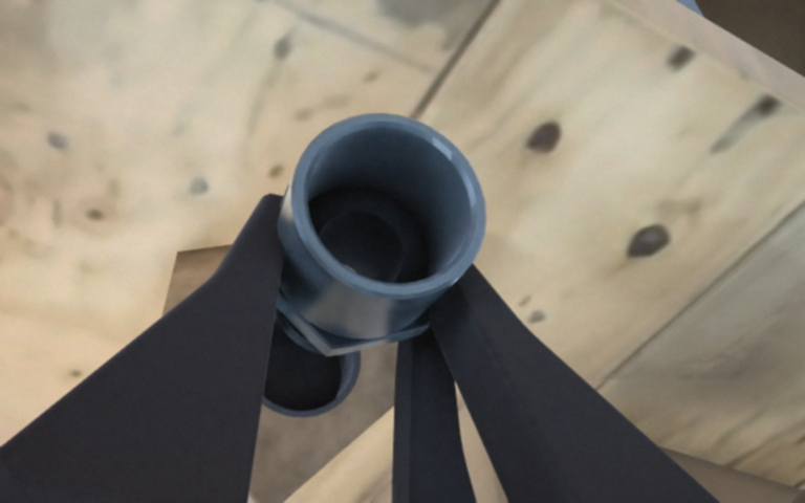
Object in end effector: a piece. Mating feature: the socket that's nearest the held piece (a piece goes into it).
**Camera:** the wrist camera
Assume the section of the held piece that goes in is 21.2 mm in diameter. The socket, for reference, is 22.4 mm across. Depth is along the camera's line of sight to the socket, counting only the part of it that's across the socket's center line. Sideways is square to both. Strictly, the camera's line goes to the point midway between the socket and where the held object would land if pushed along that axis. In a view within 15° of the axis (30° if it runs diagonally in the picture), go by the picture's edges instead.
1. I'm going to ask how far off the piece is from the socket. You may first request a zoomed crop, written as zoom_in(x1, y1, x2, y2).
zoom_in(160, 140, 470, 450)
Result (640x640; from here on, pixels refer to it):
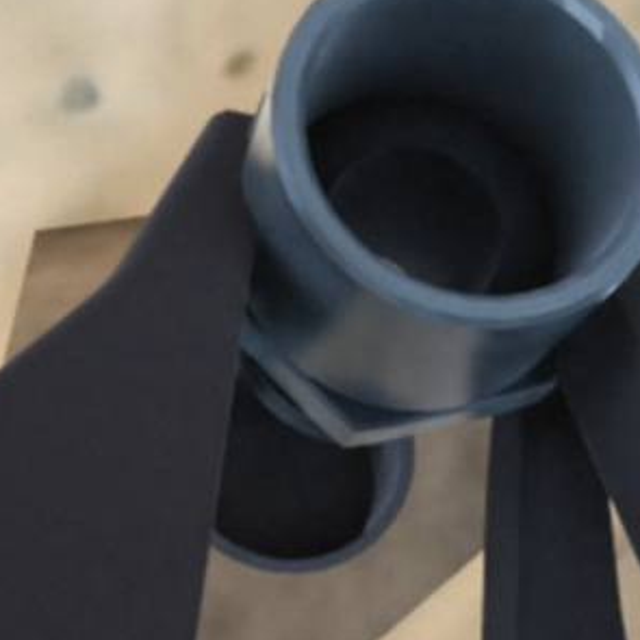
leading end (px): (353, 325)
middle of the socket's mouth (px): (291, 447)
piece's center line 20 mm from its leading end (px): (403, 245)
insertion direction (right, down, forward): [-0.25, 0.36, 0.90]
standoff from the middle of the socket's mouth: 33 mm
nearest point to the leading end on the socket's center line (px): (347, 346)
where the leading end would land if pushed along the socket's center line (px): (296, 429)
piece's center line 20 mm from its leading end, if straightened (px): (400, 239)
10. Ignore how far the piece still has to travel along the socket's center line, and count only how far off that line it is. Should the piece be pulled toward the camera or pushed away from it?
pulled
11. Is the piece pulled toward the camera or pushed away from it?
pushed
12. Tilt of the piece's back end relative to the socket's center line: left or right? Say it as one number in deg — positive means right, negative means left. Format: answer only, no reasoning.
1
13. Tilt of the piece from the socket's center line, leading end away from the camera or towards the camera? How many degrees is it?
away, 1 degree
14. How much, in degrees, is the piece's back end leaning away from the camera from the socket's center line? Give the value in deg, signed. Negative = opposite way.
-1
